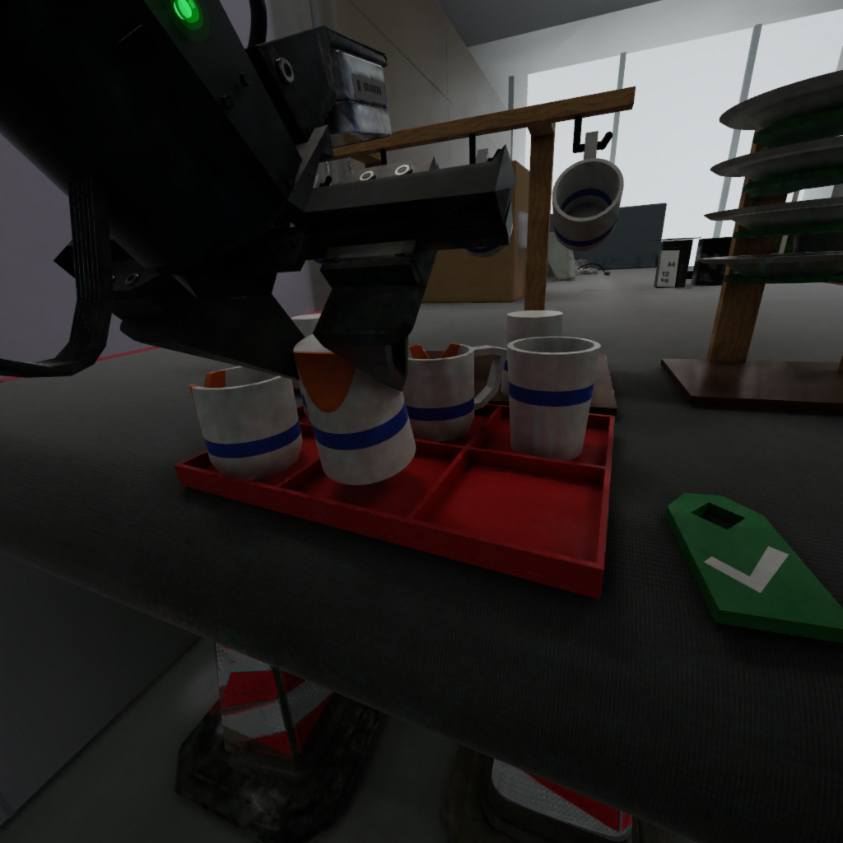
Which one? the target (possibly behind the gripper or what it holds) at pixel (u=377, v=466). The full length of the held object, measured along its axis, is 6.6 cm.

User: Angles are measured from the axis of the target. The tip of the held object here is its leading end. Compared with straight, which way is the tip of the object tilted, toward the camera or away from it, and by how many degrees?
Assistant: Away from the camera, 10°
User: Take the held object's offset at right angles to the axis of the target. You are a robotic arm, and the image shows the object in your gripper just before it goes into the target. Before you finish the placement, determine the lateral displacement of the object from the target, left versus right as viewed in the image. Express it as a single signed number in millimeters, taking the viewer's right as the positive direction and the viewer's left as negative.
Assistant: -3.7 mm
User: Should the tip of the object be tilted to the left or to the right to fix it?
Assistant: The tip should be tilted to the left.
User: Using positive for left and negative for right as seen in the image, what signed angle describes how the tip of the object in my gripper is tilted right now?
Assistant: -6°
